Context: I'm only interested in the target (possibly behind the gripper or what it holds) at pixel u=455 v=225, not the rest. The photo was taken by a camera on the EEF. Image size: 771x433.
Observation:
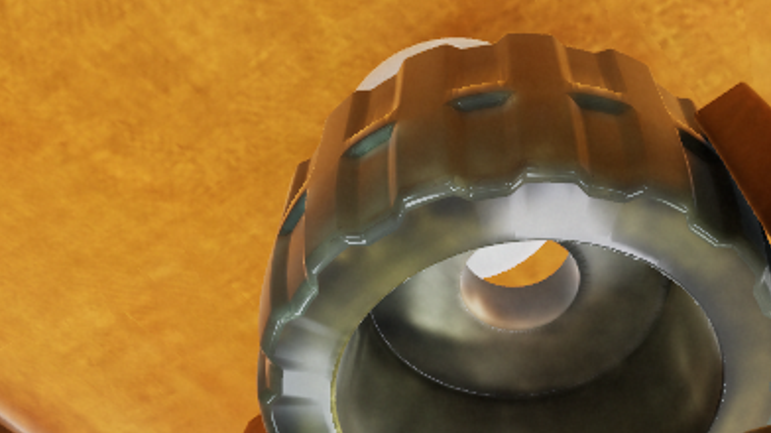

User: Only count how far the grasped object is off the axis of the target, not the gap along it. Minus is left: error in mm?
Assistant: 8.1 mm

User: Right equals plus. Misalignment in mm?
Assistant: 8.1 mm

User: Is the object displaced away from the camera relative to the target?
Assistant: Yes

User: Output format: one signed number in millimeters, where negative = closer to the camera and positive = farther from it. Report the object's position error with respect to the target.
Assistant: 1.9
